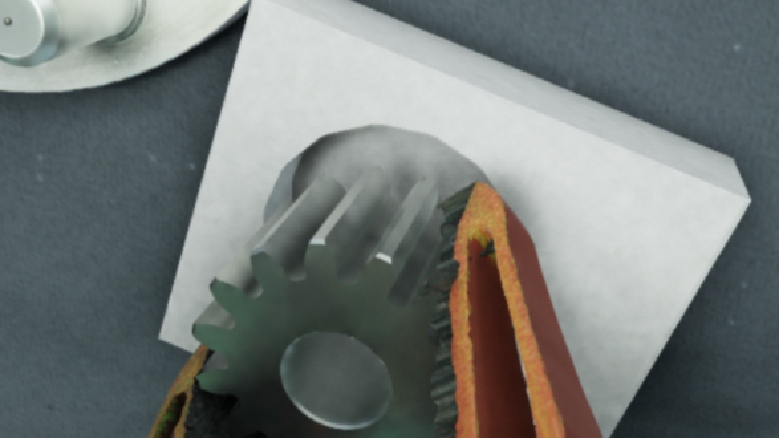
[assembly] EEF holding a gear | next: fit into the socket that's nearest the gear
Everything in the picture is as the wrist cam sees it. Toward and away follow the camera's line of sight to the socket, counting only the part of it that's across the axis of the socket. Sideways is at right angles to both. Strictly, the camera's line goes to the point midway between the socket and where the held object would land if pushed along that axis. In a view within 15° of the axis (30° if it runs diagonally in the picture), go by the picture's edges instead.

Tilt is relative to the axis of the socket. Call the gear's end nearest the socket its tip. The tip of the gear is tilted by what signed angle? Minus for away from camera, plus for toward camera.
+3°
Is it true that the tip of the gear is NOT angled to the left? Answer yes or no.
yes
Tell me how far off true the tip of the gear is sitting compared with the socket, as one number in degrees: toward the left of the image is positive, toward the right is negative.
-2°
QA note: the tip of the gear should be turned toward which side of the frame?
Left
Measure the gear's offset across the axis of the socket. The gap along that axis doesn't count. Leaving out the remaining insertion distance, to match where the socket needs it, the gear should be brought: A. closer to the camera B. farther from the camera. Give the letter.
A
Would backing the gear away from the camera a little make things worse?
Yes
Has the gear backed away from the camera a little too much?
Yes
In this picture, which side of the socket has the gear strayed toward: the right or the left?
It has strayed toward the right.
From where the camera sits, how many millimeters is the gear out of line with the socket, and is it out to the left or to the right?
3 mm, to the right
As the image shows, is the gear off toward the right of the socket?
Yes
